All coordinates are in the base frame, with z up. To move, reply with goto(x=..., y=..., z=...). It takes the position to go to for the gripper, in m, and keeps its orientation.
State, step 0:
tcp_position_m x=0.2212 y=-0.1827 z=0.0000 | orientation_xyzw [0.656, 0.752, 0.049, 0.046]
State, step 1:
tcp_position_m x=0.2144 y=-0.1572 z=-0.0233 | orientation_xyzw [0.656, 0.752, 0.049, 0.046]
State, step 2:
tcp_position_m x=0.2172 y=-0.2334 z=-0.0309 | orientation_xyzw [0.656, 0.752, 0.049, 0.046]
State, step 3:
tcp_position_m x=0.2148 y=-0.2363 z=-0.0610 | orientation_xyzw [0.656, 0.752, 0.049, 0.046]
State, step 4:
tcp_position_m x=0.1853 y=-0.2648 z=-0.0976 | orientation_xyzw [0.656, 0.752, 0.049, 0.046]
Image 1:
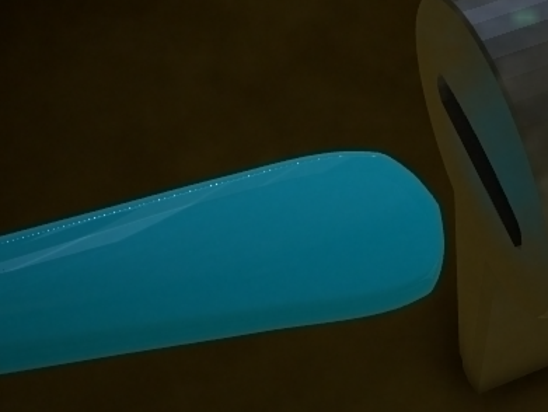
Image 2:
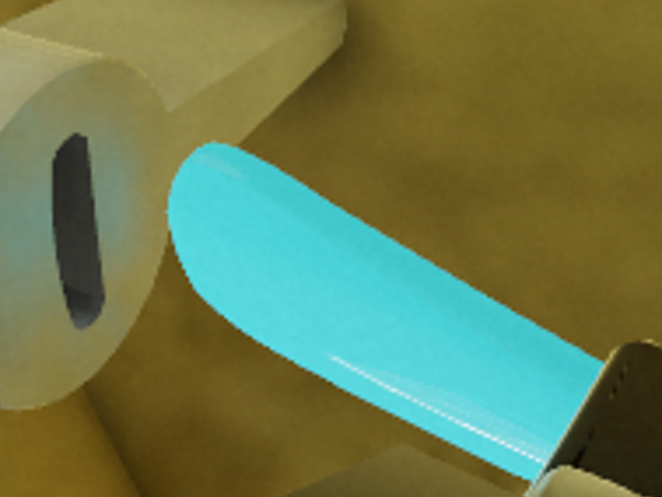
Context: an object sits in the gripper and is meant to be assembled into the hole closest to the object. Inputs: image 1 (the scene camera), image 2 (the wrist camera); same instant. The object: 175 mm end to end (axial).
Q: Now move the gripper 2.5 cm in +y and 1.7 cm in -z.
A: goto(x=0.1853, y=-0.2398, z=-0.1146)
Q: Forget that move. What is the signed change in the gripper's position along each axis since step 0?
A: x=-0.0359 y=-0.0821 z=-0.0976
